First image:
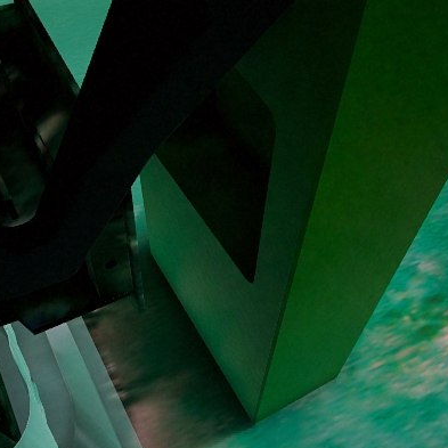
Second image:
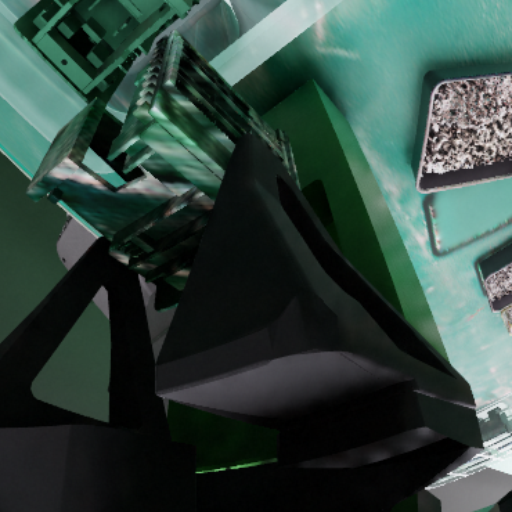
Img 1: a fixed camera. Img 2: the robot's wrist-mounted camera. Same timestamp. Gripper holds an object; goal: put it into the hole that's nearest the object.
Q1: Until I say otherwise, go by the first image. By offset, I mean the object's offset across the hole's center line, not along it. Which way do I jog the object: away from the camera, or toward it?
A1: toward
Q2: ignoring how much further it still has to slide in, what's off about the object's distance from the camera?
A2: it's too far
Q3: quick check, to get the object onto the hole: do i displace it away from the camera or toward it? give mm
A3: toward the camera, 5.1 mm
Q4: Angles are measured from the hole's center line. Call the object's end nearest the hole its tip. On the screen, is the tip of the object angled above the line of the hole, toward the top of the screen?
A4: No
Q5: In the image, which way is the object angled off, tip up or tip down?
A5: Tip down
